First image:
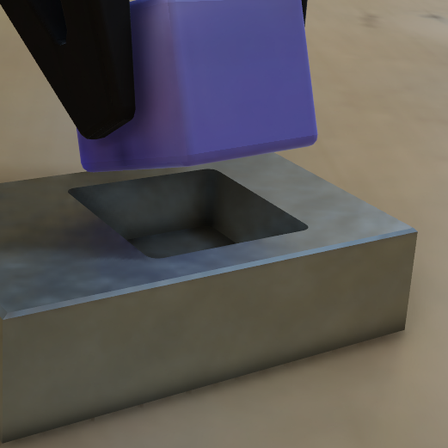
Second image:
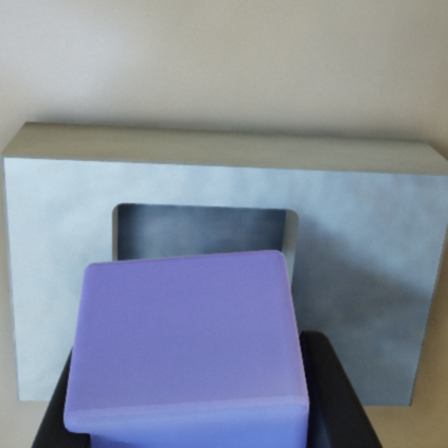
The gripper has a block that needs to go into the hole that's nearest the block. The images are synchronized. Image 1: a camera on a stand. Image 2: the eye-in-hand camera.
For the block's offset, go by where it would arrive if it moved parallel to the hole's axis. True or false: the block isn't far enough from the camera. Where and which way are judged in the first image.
False

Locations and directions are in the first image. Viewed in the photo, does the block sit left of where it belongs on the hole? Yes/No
No

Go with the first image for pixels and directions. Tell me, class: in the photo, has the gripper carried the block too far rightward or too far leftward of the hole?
It has carried it too far rightward.

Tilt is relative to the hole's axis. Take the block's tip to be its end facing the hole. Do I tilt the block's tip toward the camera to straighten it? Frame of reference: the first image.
No.

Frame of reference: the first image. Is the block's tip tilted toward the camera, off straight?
Yes.

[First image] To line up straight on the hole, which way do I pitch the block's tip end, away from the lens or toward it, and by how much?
Away from the lens, 16°

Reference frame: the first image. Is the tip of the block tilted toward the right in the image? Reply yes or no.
yes

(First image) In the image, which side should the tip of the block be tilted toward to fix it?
Left

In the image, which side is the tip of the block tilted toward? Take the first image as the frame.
Right
